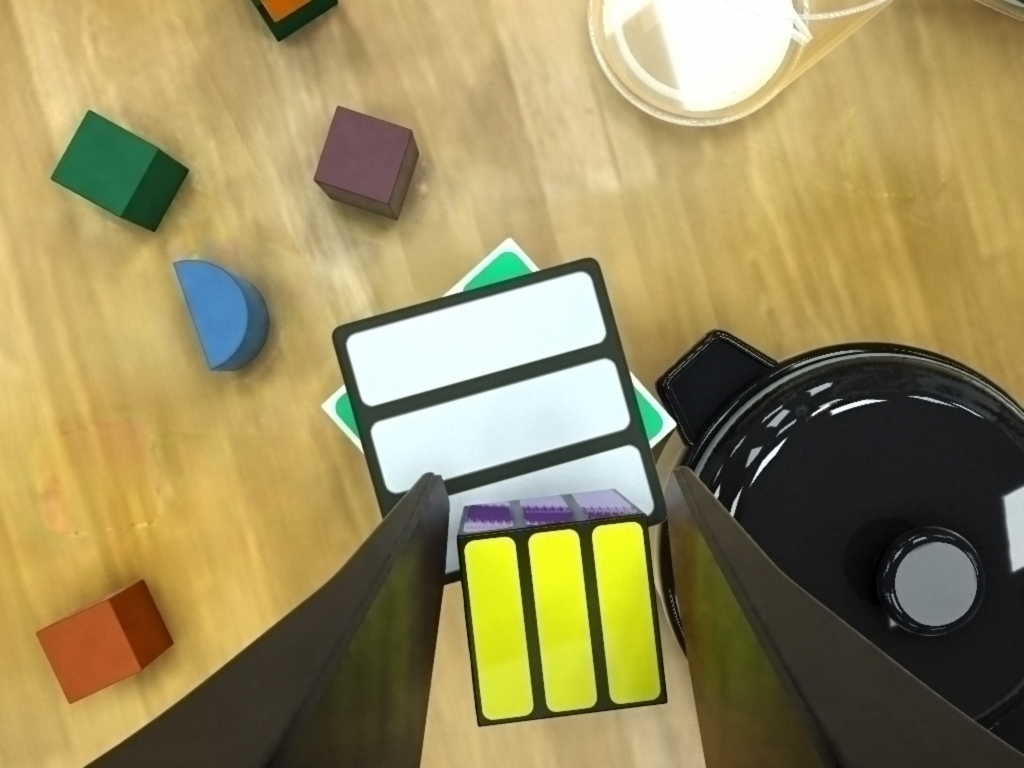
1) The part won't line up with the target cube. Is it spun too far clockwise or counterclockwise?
It's spun 9° too far clockwise.
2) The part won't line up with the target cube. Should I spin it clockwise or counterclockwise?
Spin it 9° counterclockwise.
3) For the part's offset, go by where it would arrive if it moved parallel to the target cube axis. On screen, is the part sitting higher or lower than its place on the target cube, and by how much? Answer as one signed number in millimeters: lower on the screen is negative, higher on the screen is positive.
-26.9 mm
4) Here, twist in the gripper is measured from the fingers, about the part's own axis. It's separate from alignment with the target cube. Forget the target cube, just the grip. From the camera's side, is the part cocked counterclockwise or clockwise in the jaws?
counterclockwise
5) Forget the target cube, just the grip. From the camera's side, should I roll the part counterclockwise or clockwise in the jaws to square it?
clockwise
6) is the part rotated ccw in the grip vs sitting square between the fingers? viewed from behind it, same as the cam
yes
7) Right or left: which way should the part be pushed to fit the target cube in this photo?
It should be pushed to the left.
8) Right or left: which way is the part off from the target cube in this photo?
It's off to the right.
